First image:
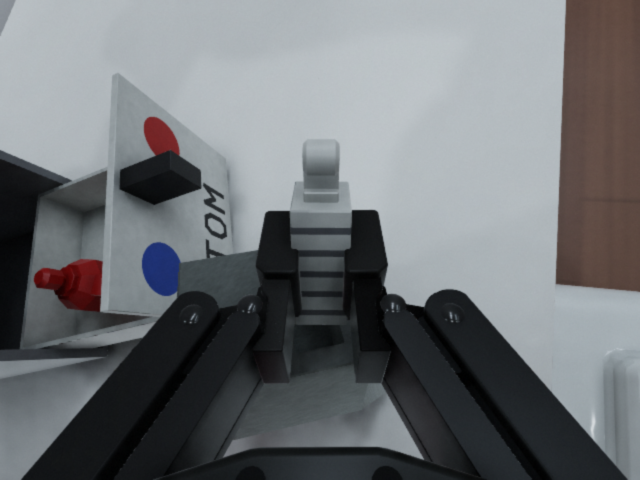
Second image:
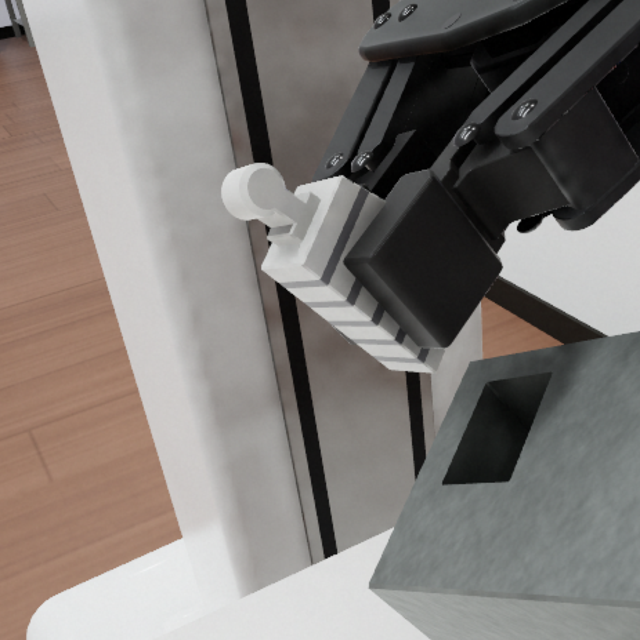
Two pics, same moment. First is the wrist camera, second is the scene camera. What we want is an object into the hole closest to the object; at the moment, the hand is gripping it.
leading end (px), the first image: (321, 295)
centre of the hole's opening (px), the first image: (312, 314)
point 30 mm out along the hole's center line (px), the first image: (310, 250)
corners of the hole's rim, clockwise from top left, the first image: (284, 289), (327, 281), (344, 342), (295, 353)
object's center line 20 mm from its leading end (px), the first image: (321, 227)
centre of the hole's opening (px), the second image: (497, 428)
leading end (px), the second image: (436, 315)
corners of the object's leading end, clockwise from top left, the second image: (435, 262), (484, 258), (436, 374), (390, 370)
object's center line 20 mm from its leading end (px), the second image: (341, 251)
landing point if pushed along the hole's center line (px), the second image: (505, 395)
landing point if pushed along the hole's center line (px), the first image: (321, 334)

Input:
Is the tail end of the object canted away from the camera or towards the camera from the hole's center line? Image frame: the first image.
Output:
away

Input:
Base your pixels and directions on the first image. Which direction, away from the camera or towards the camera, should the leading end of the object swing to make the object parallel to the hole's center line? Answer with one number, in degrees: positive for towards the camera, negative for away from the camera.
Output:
-14

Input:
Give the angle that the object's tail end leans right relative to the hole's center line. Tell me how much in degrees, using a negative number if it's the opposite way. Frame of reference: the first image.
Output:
1

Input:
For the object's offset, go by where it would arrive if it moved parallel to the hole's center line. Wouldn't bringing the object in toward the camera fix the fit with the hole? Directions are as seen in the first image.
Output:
No

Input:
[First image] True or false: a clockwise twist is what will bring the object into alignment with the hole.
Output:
False

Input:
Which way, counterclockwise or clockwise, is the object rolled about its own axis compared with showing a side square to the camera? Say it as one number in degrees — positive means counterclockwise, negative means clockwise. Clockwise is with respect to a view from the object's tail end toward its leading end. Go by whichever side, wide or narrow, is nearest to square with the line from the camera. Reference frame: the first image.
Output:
-1

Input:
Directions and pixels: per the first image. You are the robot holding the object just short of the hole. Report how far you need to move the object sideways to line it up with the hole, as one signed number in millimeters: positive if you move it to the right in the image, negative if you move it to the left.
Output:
-2 mm

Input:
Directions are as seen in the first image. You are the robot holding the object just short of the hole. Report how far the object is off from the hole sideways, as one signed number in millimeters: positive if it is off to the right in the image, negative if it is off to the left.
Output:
+2 mm

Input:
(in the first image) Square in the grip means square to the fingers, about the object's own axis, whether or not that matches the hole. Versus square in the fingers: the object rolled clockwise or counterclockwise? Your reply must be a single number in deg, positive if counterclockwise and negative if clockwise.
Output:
-1

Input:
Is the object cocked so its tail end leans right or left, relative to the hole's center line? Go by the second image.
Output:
left
